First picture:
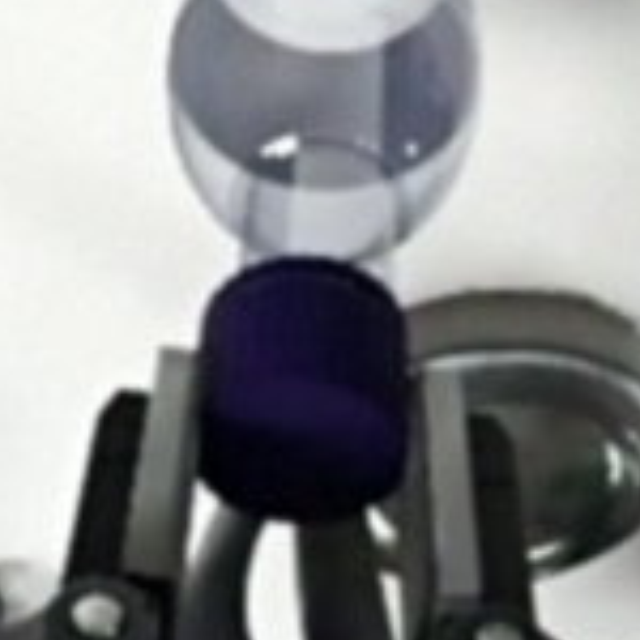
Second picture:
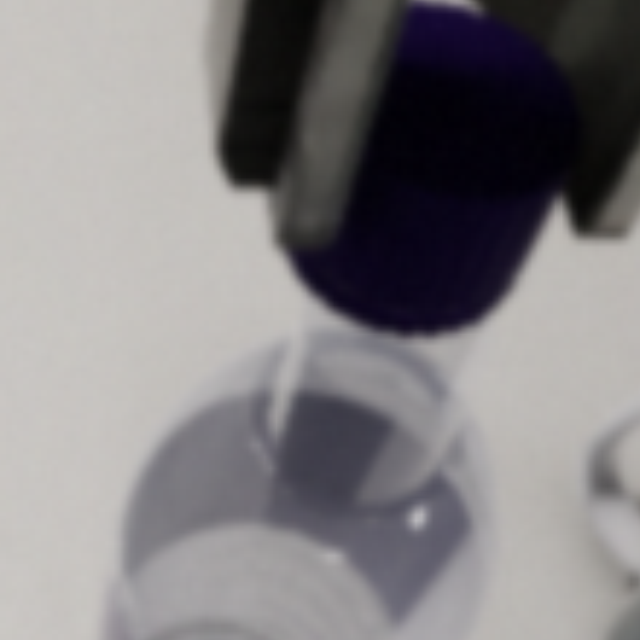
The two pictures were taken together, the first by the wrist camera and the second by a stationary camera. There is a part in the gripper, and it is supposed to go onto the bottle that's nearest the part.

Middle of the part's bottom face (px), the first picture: [303, 330]
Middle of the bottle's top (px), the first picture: [319, 212]
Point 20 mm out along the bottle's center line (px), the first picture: [316, 292]
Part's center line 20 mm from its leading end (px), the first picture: [300, 432]
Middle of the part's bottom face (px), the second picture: [398, 237]
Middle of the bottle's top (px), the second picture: [360, 416]
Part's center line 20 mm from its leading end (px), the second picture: [442, 124]
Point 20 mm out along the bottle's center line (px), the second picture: [393, 339]
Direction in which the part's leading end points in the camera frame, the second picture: [-0.23, 0.58, 0.79]
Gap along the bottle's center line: 34 mm
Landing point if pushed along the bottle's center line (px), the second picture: [341, 382]
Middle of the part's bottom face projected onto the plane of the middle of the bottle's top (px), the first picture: [311, 186]
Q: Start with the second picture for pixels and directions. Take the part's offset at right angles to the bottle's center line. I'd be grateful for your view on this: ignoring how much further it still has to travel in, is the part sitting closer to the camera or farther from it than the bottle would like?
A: farther
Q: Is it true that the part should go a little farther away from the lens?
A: No
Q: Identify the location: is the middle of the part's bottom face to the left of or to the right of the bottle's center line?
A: Left
